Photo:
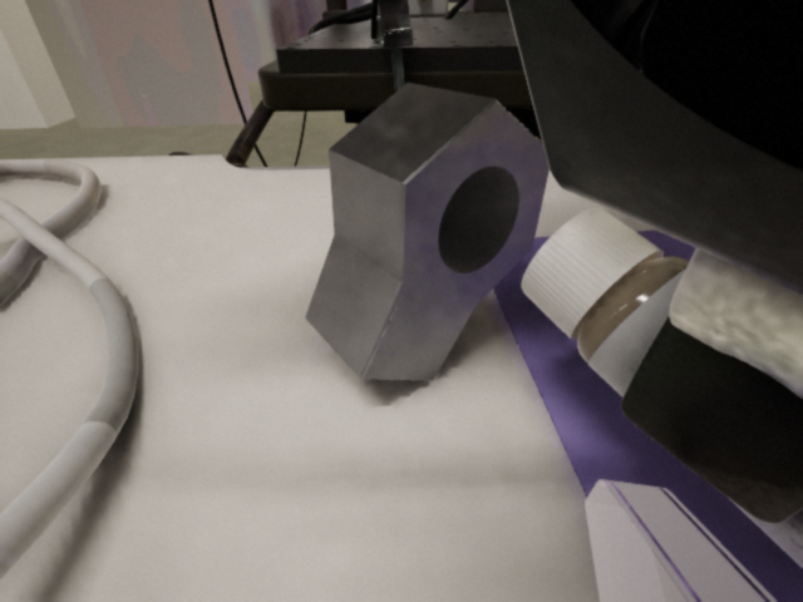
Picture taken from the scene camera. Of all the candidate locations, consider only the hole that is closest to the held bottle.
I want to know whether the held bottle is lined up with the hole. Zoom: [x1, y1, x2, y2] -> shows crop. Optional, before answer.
[350, 40, 690, 380]
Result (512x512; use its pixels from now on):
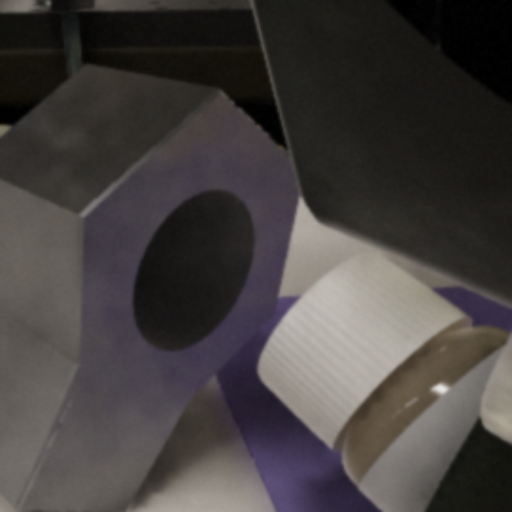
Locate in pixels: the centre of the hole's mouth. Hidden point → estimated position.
(196, 274)
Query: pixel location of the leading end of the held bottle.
(316, 318)
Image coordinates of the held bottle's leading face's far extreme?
(340, 327)
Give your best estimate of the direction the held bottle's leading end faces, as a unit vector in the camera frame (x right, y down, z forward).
[-0.57, -0.67, 0.48]
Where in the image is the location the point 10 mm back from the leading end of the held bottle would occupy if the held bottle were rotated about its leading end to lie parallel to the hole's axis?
(387, 350)
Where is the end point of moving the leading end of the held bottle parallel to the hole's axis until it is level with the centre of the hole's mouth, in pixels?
(205, 269)
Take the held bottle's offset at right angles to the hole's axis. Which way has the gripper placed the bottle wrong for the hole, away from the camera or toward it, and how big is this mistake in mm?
Away from the camera, 1 mm.
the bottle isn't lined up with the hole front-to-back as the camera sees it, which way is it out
back, away from the camera
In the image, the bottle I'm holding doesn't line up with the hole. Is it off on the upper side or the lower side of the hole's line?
upper
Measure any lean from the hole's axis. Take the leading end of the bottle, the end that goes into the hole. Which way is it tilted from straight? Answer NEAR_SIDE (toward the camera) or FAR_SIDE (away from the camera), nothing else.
NEAR_SIDE
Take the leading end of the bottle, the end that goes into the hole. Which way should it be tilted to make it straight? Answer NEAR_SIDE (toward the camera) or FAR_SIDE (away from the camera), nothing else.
FAR_SIDE
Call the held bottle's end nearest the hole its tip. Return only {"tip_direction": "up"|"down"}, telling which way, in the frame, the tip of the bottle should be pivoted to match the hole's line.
{"tip_direction": "down"}
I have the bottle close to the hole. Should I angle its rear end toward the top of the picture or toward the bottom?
Top
